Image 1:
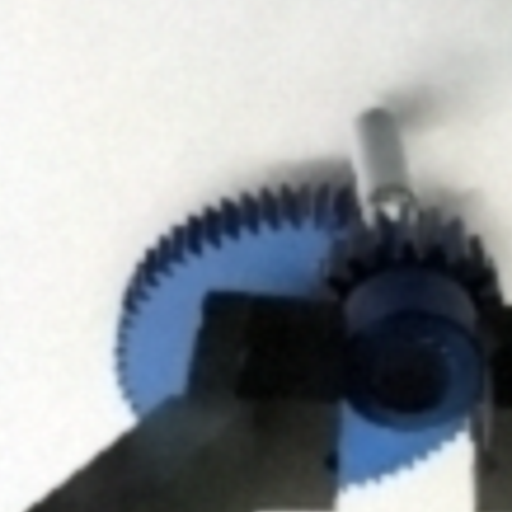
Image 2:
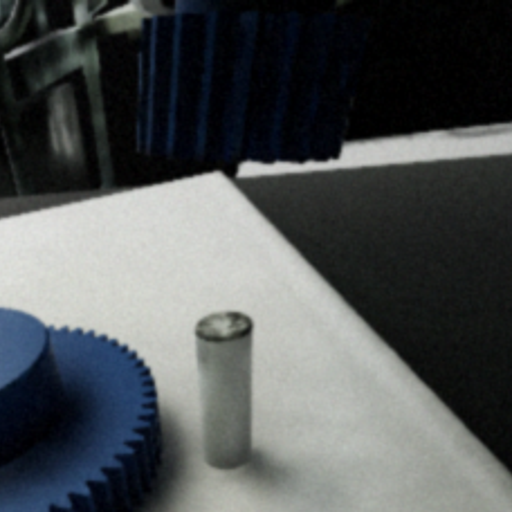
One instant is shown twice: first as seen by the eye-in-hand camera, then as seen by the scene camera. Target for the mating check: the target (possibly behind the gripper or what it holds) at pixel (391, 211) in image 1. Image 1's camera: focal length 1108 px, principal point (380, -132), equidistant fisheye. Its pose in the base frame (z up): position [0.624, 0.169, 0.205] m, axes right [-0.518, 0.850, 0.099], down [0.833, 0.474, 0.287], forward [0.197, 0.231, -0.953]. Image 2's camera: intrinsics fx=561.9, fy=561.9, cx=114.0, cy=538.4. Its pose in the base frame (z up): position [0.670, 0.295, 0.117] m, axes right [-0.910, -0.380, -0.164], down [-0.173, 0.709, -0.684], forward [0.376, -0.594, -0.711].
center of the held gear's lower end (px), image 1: (405, 285)
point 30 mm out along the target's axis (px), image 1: (420, 358)
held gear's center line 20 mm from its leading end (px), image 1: (411, 372)
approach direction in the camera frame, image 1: [-0.10, -0.29, 0.95]
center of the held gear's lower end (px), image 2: (236, 152)
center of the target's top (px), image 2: (223, 323)
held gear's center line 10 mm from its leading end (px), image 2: (252, 27)
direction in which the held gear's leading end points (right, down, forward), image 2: [-0.01, 0.77, 0.64]
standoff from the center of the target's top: 18.9 mm
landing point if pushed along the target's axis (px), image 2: (237, 319)
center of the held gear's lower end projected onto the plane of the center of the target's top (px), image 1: (388, 198)
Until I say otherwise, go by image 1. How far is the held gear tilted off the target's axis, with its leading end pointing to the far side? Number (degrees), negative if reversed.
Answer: 12
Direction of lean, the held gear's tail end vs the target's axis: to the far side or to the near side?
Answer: near side
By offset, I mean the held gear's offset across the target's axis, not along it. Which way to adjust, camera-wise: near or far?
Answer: Far.
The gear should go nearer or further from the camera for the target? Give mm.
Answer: Further, 2.1 mm.
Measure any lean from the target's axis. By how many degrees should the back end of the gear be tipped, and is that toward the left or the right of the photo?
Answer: 3°, toward the right.
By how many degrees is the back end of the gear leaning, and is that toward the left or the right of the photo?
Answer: 3°, toward the left.
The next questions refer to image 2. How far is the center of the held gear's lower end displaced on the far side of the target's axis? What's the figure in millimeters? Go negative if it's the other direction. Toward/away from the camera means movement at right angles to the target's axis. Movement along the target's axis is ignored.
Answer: 0.9
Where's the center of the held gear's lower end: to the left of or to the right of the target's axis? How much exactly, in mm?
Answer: right, 1.9 mm
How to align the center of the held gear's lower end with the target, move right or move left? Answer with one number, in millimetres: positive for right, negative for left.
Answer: -1.9
